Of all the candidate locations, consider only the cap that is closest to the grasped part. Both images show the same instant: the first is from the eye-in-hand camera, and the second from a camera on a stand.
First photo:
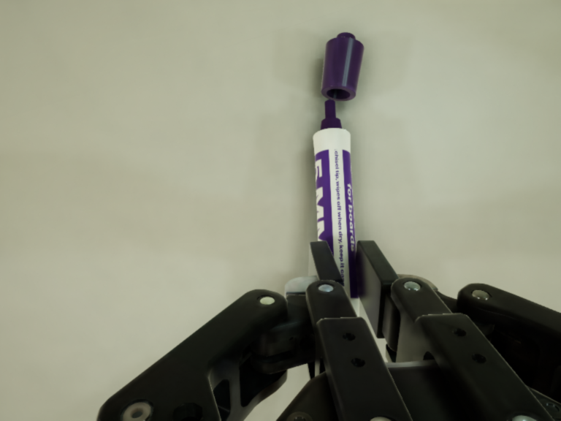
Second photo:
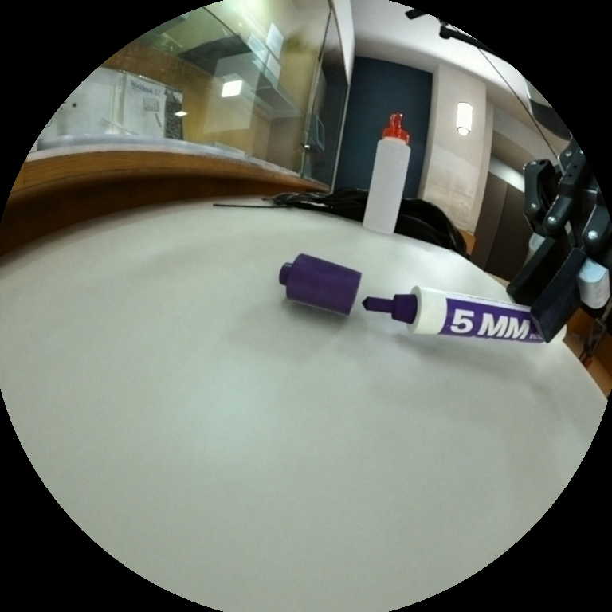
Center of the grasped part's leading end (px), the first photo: (329,98)
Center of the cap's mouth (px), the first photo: (338,94)
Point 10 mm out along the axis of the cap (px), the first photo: (335,114)
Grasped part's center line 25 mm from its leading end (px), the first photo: (332,147)
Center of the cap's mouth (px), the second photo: (356,294)
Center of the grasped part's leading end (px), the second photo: (361,302)
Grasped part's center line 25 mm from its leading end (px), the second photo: (427,310)
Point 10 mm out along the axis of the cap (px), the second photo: (382,302)
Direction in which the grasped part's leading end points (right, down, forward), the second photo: [-0.98, -0.12, 0.16]
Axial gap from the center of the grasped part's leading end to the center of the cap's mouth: 3 mm
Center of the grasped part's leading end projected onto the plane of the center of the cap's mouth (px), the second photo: (354,300)
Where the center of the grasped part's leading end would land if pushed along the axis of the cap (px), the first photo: (330,93)
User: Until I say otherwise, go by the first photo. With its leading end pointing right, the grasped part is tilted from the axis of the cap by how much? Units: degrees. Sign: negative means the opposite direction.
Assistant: -9.8
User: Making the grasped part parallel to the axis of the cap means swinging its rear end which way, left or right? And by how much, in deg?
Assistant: 9.8° left
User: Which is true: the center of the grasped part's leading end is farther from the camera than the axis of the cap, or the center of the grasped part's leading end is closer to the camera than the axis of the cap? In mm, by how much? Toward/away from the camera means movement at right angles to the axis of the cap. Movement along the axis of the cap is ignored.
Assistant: 0 mm
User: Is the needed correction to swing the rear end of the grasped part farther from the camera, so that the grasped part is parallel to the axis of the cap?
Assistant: Yes
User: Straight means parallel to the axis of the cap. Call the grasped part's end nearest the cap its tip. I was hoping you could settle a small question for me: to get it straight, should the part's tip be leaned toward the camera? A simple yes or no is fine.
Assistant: Yes
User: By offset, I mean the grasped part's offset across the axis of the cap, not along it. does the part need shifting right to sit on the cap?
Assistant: yes
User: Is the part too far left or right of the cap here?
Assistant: left
